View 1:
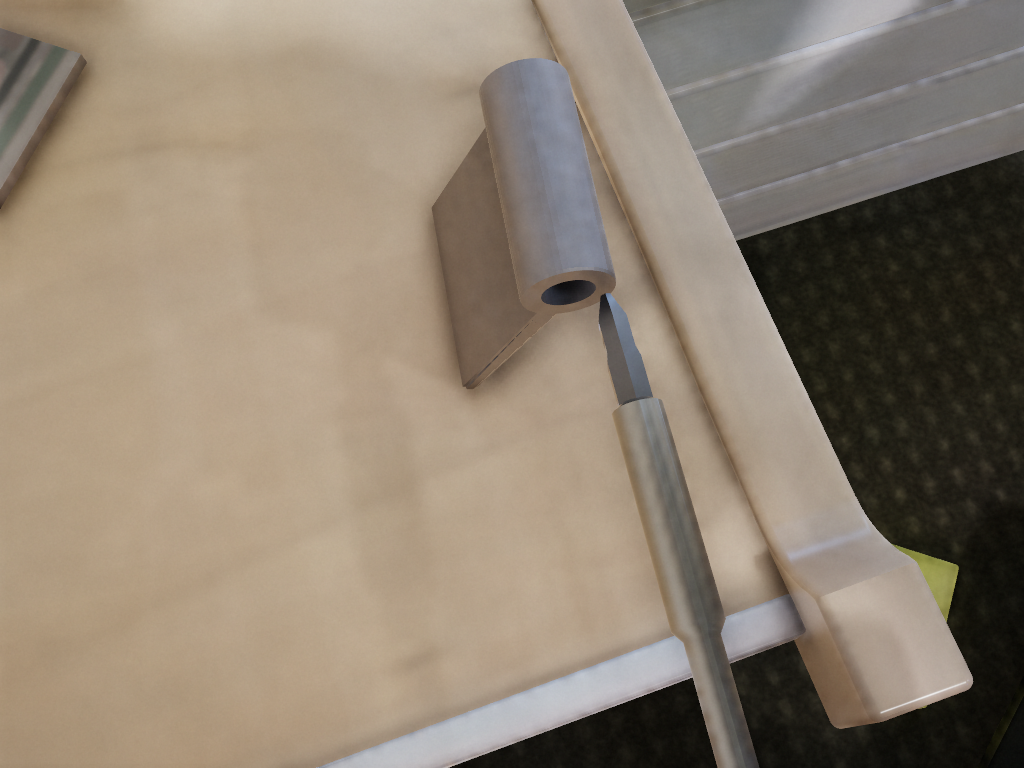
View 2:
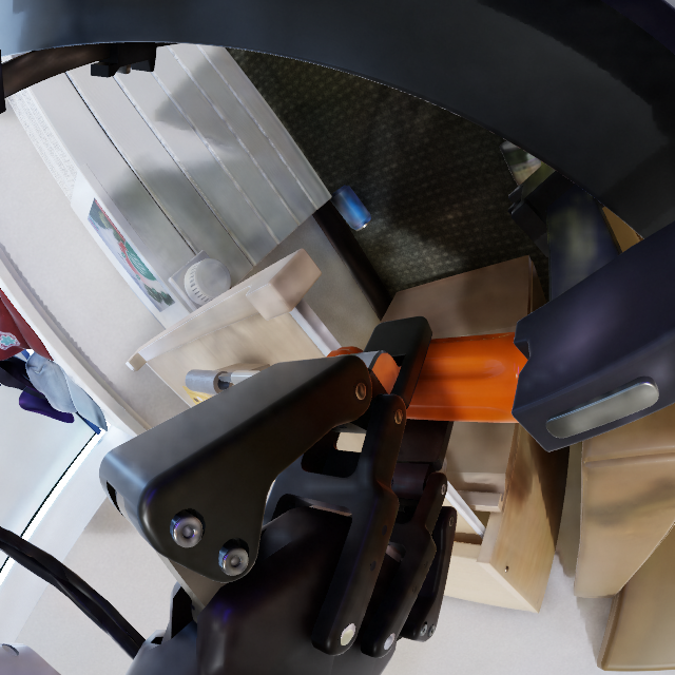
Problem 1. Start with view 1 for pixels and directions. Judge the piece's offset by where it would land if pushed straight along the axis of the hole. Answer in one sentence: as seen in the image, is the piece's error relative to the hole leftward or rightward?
Its error is rightward.
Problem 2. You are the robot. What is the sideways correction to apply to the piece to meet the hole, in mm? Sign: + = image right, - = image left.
-6 mm
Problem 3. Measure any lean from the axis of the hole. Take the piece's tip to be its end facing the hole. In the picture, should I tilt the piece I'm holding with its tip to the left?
No
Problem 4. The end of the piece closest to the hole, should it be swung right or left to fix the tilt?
It should be swung right.
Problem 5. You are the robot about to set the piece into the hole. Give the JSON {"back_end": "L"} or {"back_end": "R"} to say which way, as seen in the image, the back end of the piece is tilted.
{"back_end": "R"}
